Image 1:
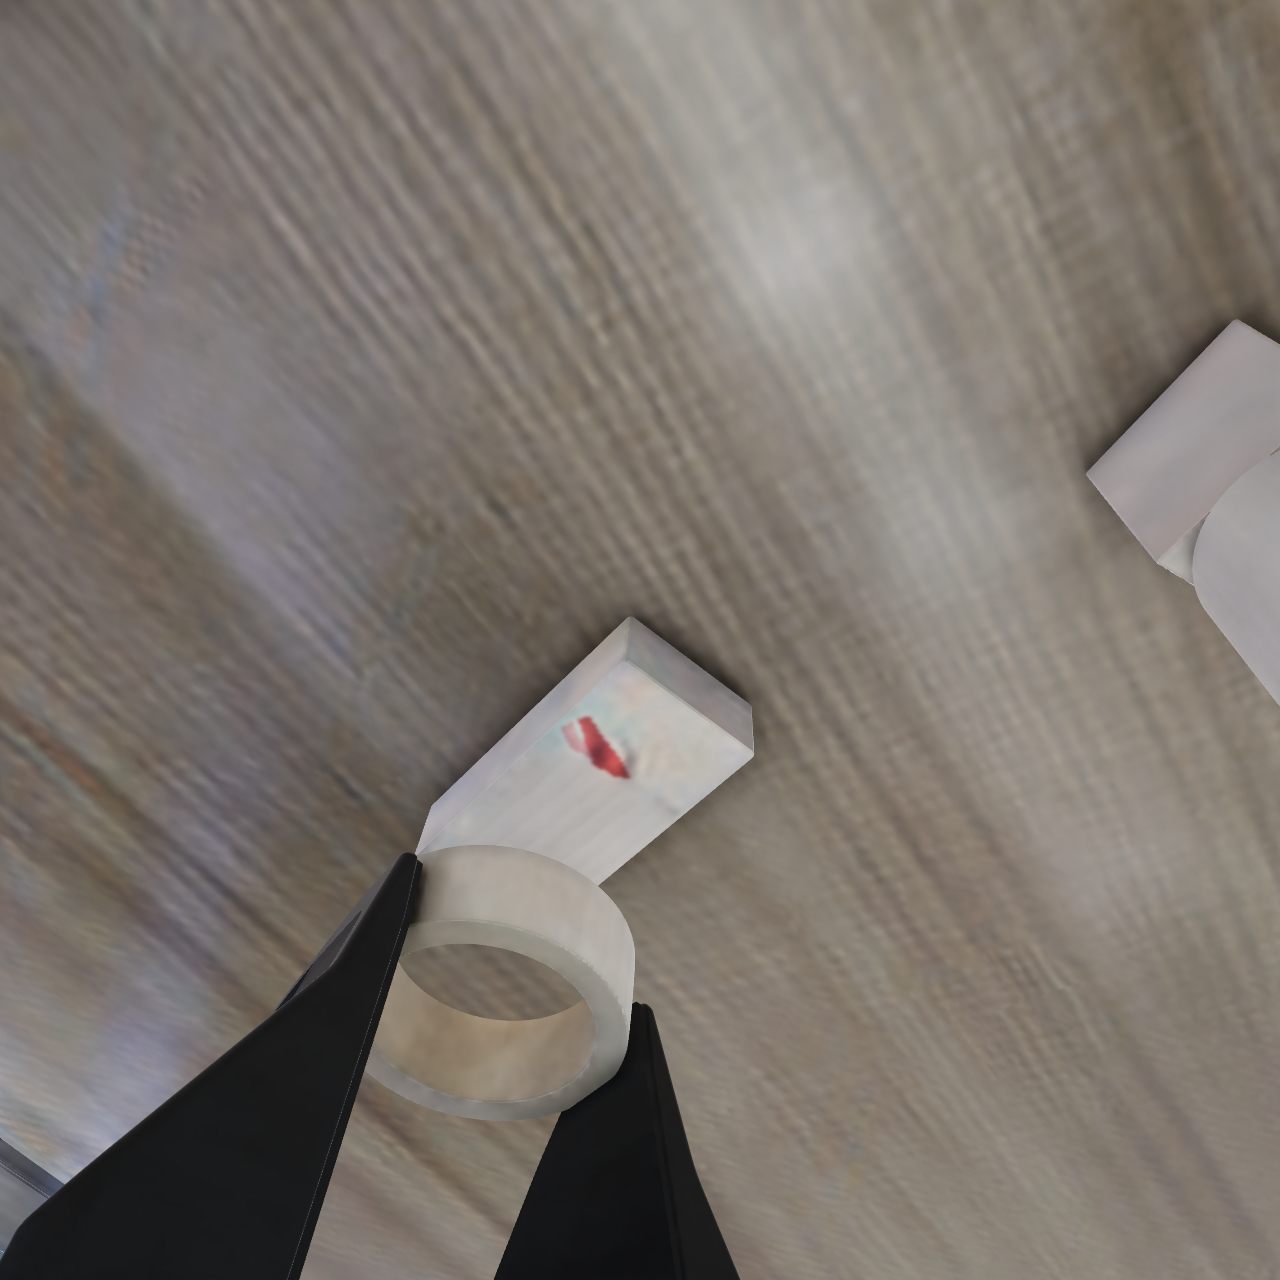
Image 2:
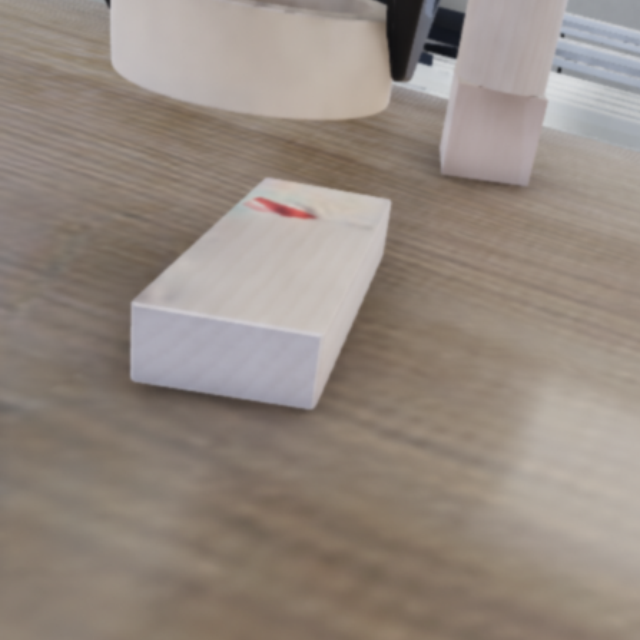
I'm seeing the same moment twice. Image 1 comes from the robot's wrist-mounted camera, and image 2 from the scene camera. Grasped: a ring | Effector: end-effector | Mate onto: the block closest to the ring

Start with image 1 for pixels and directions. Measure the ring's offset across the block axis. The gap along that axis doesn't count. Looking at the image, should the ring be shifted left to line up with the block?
No

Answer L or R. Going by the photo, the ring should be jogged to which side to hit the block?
R

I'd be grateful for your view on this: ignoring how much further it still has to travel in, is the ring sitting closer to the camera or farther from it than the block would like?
farther

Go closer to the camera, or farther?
Closer.

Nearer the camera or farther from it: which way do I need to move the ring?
Nearer the camera.
